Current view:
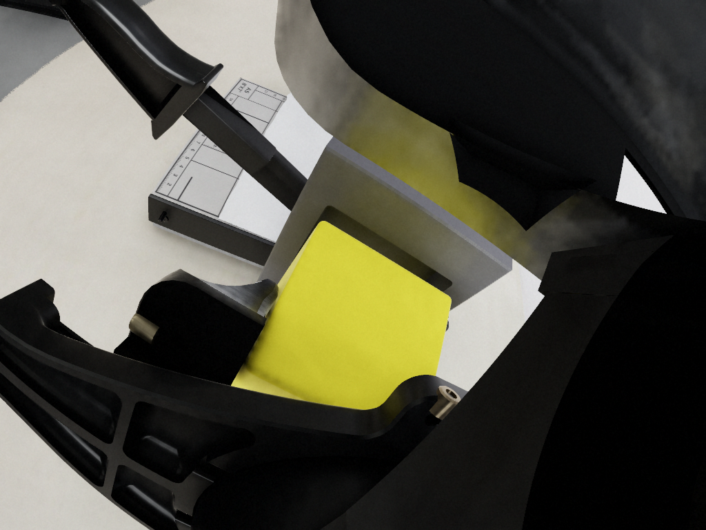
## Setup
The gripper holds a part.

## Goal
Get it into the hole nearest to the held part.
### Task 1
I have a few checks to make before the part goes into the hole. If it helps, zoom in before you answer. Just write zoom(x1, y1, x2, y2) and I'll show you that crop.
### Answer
zoom(170, 140, 550, 520)
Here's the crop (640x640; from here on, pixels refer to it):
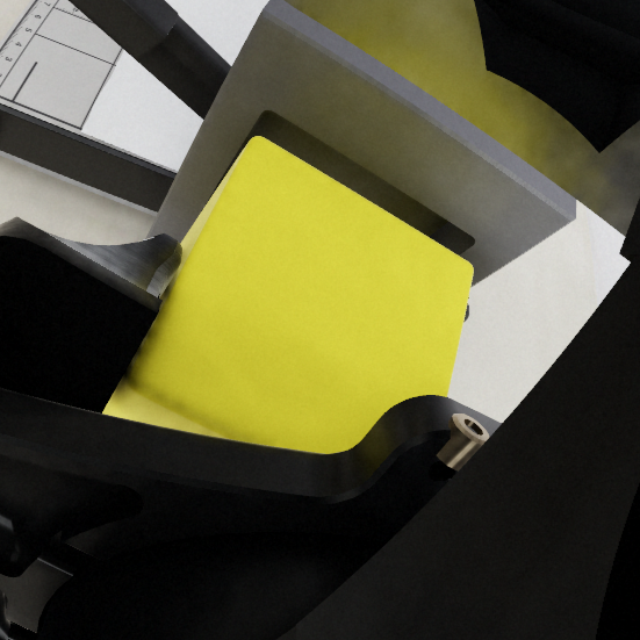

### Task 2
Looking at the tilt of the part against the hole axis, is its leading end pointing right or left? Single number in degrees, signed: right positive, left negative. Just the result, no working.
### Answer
-1

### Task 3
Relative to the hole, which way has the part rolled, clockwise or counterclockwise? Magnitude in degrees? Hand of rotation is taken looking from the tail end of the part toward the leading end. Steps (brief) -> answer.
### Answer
Across its leading end, its midline runs from (213,193) to (406,304)
Matched to the hole, that would run from (212,195) to (408,303)
So it's rolled about 1° clockwise
Answer: Clockwise, 1°

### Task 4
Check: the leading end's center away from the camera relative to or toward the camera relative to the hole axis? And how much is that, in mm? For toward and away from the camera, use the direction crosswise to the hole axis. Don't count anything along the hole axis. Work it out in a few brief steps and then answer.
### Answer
Leading end at (314,251), hole at (319,235)
Gap along the axis ≈ 8.2 mm
Pushed straight in, it lands at (323,228)
Its miss has a component of 7.9 px toward the camera
Scale that way ≈ 2.24 px/mm
Offset = 7.9 / 2.24 = 3.5 mm
Answer: Toward, 3.5 mm

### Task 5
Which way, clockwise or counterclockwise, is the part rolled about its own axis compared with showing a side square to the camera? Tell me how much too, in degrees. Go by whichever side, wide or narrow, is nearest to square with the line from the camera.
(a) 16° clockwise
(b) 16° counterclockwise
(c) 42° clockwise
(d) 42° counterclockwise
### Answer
a

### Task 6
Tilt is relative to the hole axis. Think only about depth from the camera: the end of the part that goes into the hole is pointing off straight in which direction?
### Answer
Toward the camera

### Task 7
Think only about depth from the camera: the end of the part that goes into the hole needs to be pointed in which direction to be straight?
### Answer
Away from the camera

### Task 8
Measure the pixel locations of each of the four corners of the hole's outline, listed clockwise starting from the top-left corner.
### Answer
(265,106), (479,241), (356,326), (189,230)

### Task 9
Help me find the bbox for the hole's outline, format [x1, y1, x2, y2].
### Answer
[189, 106, 479, 326]

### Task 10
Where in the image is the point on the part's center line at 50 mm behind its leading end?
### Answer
(245,427)

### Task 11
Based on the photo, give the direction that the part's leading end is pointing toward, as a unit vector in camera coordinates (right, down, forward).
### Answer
[0.31, -0.75, 0.58]

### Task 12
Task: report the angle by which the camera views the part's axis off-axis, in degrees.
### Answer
58°
